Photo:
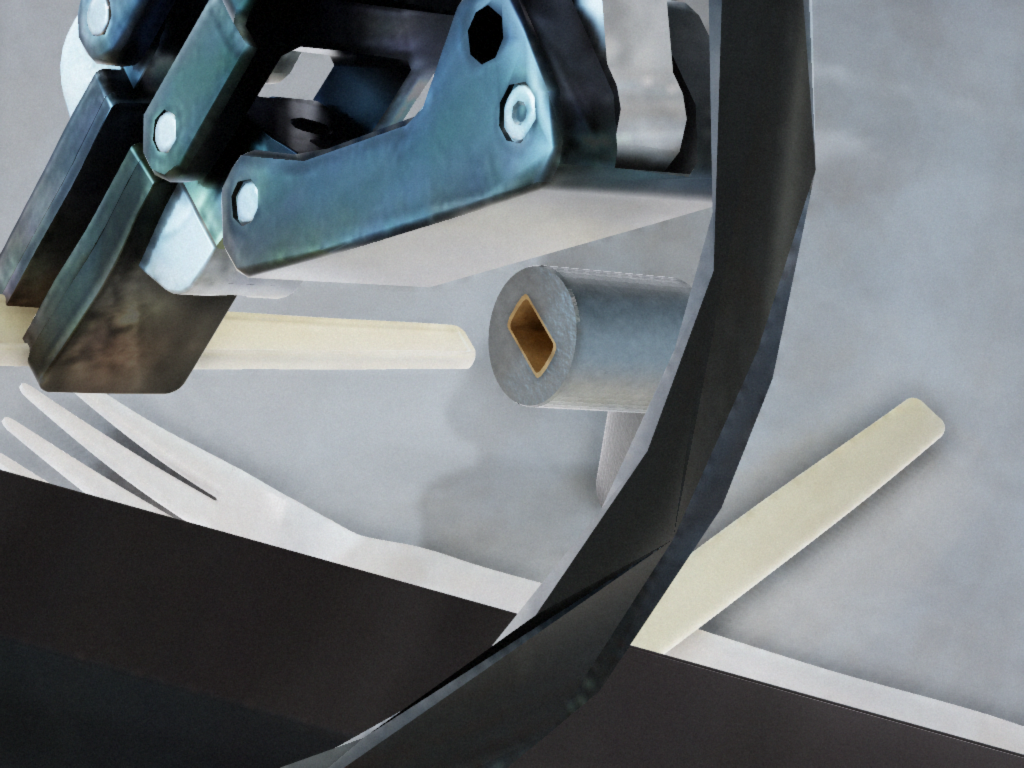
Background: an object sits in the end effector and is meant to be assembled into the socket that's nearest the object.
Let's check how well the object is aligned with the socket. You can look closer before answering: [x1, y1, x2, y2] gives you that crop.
[300, 160, 680, 540]
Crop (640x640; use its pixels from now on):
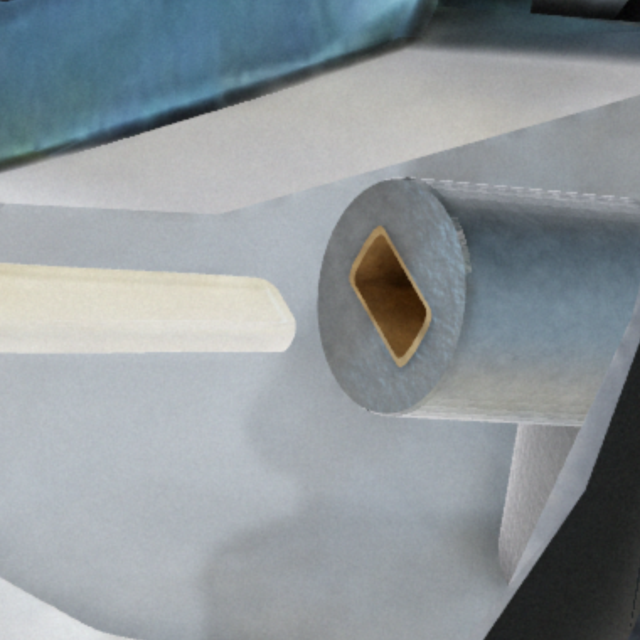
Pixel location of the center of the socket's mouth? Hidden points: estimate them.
[390, 296]
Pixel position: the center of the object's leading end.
[281, 315]
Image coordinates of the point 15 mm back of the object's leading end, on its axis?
[142, 308]
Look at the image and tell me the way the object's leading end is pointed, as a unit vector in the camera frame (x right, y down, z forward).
[0.76, 0.03, 0.65]
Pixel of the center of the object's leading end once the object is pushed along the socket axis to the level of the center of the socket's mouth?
[412, 324]
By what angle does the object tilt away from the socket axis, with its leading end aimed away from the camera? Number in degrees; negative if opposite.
2
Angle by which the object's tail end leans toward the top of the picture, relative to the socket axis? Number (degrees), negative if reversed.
-1
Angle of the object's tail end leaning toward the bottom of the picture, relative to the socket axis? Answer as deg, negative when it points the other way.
1
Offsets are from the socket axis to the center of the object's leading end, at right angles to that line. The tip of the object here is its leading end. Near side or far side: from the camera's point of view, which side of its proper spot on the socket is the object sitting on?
Near side
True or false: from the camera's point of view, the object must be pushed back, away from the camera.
True
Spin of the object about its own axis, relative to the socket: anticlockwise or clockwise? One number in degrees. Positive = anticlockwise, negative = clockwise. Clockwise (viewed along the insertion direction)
0
